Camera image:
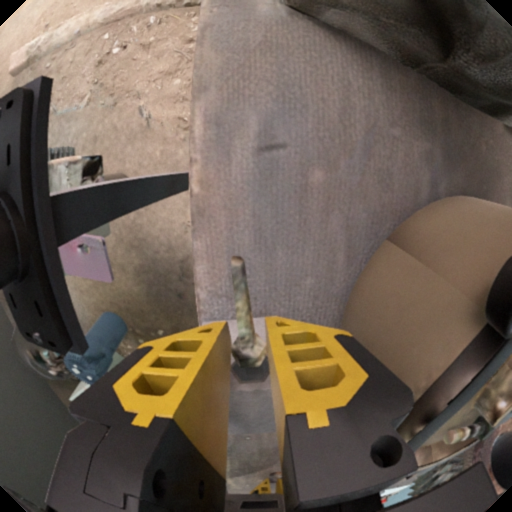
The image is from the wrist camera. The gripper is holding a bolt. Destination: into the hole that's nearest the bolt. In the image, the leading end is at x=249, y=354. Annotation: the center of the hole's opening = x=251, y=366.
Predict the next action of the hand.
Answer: Tilt the bolt's tail end 6 degrees away from the viewer, pivoting on its leading end. Shift the bolt 0.007 m away from the viewer. Then push it straight in.
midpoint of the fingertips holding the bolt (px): x=248, y=331
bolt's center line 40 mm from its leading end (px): x=234, y=276
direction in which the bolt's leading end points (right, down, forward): [0.11, 0.88, 0.47]
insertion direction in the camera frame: [0.10, 0.93, 0.36]
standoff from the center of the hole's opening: 0.016 m
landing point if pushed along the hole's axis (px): x=253, y=377
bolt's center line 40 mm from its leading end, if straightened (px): x=235, y=269
